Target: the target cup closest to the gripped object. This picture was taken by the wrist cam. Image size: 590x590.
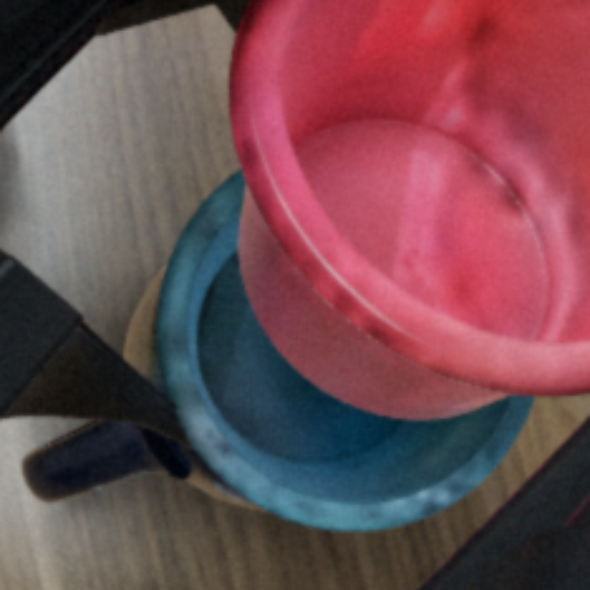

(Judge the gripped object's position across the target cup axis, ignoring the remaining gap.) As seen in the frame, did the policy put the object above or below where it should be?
Above

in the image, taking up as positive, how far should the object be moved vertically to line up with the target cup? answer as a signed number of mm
-9.4 mm

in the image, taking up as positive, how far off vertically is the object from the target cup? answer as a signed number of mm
+9.4 mm

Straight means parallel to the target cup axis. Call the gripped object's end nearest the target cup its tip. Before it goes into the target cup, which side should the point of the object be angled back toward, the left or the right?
It should be angled back toward the right.

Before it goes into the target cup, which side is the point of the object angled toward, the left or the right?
It's angled toward the left.

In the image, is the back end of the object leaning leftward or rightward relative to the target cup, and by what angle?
Rightward, 2.7°

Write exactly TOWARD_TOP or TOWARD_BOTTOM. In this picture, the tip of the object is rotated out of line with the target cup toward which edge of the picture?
TOWARD_BOTTOM

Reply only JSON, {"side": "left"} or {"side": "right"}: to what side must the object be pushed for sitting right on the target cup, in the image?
{"side": "right"}

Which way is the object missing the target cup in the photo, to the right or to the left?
It's missing it to the left.
